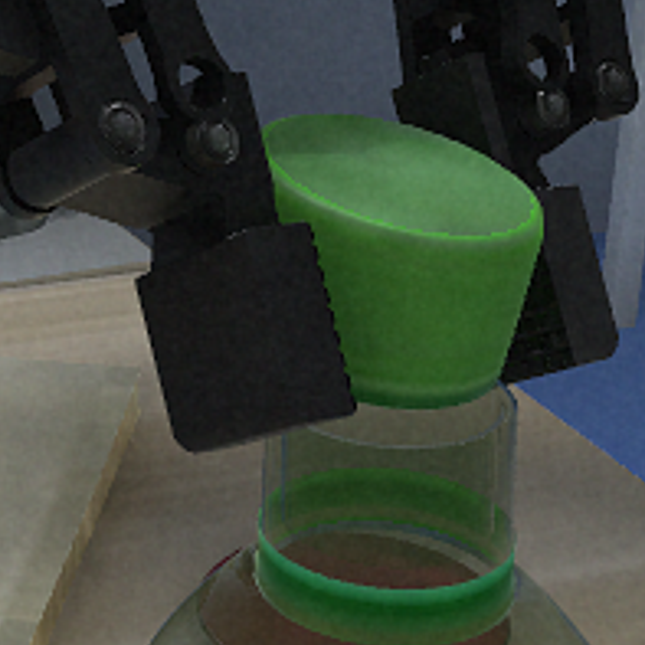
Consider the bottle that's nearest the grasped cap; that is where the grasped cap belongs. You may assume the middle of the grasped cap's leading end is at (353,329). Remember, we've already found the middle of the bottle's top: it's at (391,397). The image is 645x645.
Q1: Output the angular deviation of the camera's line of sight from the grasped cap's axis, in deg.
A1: 64
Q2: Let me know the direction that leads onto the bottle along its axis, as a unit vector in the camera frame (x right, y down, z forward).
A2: [0.01, 0.92, 0.38]
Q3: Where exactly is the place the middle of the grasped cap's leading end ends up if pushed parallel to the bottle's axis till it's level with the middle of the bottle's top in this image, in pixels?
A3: (350,380)
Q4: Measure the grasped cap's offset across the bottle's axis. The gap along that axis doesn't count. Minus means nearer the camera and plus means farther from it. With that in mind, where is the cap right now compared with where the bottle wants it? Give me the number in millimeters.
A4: +3.5 mm
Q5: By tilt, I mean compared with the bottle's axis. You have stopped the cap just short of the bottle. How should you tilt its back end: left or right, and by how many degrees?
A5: Left, 12°
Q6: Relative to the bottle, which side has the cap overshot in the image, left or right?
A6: Left
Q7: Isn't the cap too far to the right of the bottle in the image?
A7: No
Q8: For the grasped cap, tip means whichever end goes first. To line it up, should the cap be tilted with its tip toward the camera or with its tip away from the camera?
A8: Tilt it 4° with its tip toward the camera.
